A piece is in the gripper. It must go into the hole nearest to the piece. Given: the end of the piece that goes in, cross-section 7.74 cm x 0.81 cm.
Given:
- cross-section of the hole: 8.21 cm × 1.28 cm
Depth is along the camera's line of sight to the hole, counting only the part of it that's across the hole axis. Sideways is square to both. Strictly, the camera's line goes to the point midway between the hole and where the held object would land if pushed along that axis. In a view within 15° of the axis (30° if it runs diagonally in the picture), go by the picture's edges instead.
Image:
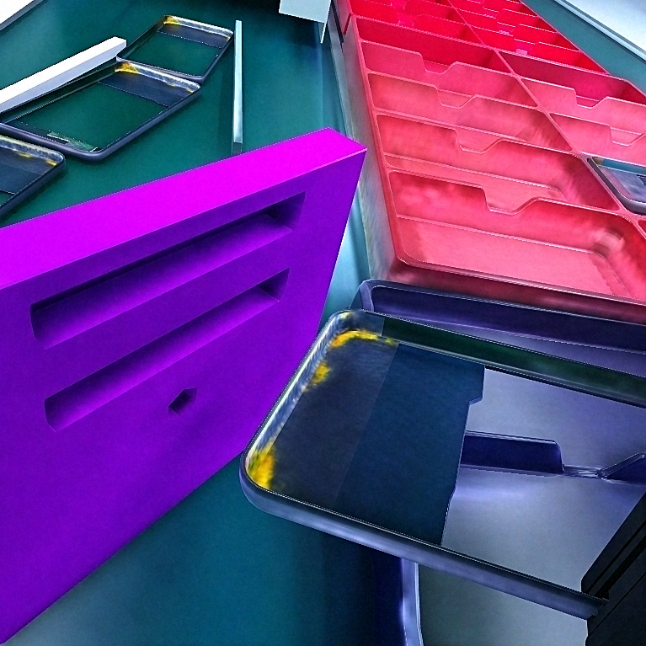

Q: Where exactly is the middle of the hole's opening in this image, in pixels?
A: [187, 339]
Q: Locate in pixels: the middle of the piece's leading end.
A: [291, 383]
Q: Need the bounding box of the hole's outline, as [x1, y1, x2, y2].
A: [47, 271, 287, 428]
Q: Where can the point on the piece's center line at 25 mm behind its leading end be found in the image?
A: [385, 409]
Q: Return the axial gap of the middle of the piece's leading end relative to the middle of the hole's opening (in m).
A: 0.0300
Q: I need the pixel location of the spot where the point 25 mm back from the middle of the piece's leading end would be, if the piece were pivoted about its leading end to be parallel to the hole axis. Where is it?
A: [368, 441]
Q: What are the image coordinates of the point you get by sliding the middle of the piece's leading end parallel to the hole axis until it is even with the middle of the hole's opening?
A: [210, 322]
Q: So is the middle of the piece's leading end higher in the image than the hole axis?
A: yes
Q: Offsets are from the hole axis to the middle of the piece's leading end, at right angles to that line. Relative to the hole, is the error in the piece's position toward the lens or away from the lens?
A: Away from the lens
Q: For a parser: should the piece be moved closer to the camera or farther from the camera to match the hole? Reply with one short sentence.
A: It should be moved closer to the camera.
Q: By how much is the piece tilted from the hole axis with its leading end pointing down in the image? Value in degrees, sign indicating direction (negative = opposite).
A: +21
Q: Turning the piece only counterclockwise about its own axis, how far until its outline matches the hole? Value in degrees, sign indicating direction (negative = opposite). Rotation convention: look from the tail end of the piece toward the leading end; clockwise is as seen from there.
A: +4
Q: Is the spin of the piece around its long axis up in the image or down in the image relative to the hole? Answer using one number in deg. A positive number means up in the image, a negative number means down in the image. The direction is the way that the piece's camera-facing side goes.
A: +4
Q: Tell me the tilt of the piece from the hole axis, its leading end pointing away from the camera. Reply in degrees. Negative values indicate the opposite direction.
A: -4
